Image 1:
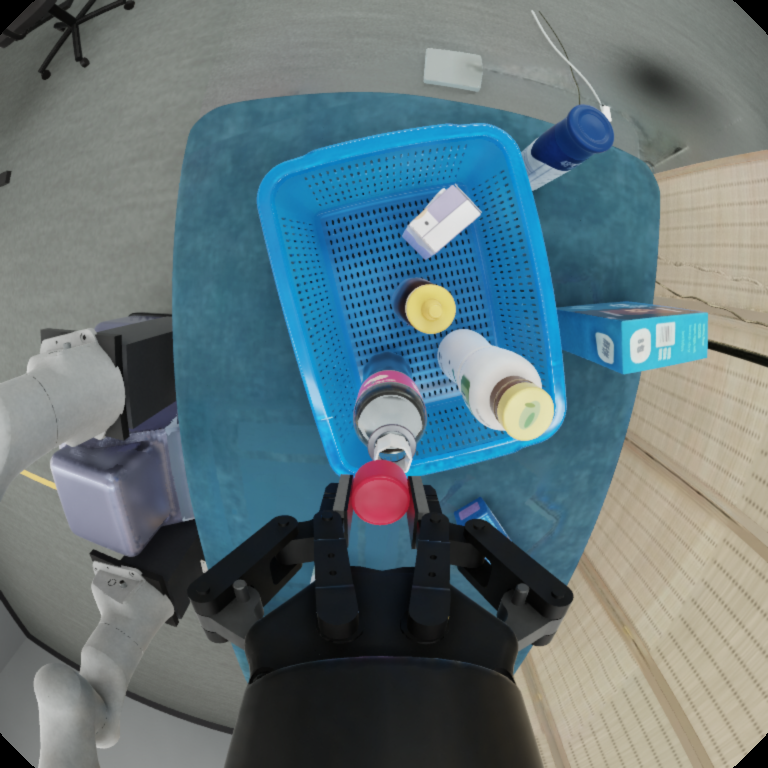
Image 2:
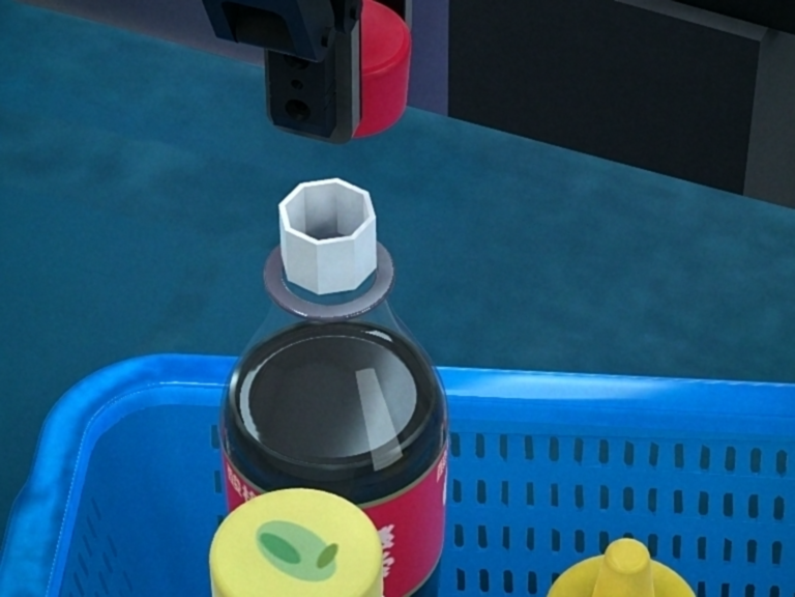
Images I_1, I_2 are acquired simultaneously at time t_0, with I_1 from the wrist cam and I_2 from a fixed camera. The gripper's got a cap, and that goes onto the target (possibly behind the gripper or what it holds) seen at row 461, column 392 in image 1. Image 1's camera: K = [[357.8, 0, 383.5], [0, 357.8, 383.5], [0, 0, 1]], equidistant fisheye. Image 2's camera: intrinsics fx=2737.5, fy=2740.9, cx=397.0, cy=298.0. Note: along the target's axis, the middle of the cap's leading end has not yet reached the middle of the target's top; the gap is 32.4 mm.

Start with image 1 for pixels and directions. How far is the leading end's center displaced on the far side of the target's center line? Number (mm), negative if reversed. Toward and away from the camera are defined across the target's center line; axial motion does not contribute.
-3.1

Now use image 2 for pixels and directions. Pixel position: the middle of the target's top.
x=327, y=210

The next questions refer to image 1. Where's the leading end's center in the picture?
x=380, y=484

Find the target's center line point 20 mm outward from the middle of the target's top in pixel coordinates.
x=393, y=477

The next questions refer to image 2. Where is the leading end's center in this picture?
x=345, y=96

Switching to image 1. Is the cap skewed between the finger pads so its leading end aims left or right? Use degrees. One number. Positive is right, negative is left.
0

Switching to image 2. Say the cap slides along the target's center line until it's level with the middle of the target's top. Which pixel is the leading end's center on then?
x=347, y=193

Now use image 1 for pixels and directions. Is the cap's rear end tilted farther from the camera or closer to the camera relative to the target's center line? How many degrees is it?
4 degrees closer

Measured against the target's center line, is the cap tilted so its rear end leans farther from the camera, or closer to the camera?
closer

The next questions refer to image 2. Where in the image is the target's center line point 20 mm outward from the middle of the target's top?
x=325, y=151

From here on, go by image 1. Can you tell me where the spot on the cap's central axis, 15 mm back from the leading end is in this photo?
x=380, y=497

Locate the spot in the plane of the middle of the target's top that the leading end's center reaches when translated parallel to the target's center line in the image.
x=380, y=457

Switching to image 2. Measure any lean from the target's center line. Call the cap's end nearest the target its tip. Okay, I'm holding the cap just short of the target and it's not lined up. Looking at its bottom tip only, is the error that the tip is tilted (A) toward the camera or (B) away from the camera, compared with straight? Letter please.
B

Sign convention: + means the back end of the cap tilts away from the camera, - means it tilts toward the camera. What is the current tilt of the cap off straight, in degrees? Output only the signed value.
-2
